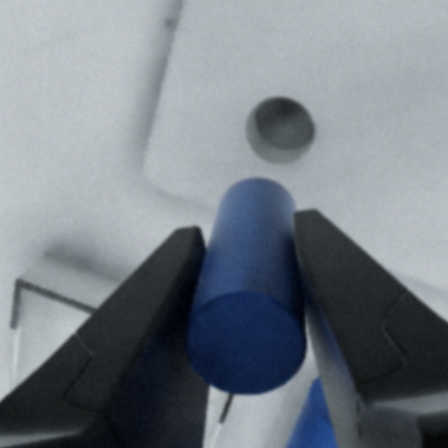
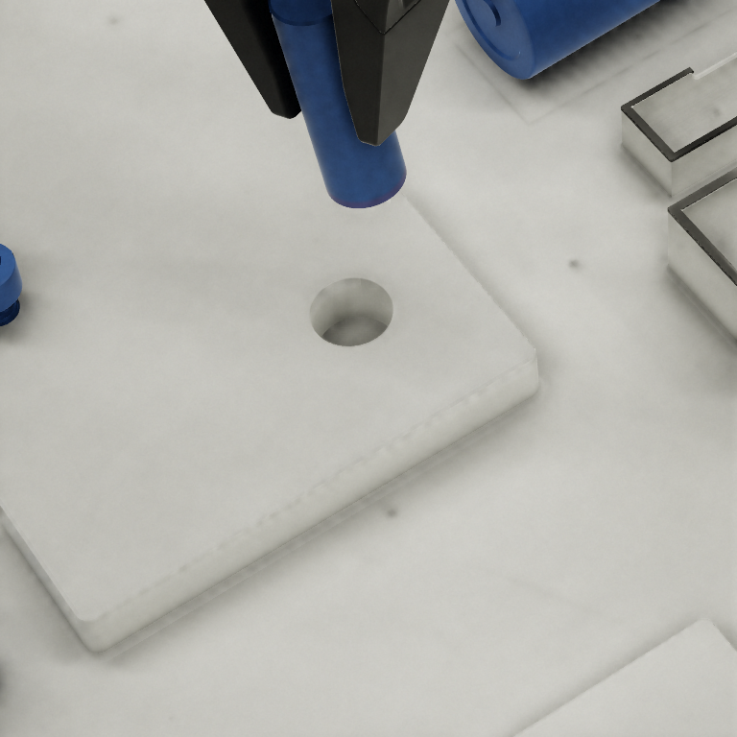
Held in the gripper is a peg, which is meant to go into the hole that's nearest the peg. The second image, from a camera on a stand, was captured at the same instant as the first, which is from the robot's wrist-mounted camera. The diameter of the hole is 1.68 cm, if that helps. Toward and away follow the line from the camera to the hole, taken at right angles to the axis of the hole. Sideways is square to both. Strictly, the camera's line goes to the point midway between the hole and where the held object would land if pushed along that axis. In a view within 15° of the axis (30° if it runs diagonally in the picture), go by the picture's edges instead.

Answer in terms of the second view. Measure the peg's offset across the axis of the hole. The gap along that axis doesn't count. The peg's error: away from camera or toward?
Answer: Away from the camera.
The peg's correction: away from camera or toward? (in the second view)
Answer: Toward the camera.
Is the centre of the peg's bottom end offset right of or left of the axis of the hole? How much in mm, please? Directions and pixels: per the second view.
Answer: Right, 7 mm
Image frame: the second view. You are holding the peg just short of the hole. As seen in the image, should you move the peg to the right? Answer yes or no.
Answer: No
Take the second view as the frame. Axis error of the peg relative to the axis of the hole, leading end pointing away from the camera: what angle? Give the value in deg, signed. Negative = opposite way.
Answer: -6
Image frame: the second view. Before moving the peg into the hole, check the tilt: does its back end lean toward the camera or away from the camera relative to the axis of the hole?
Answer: Away
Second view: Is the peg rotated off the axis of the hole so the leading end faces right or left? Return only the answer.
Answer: Right
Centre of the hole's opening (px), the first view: (279, 131)
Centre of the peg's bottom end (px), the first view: (257, 215)
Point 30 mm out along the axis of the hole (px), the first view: (259, 164)
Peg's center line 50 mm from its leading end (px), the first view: (250, 346)
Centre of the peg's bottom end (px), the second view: (366, 179)
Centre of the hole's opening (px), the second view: (351, 311)
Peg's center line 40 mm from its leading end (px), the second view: (320, 32)
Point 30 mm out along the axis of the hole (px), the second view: (336, 221)
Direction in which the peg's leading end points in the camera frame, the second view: [0.21, 0.63, 0.75]
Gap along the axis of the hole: 33 mm
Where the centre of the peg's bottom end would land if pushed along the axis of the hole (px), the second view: (381, 280)
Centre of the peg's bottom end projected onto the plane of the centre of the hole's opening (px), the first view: (279, 168)
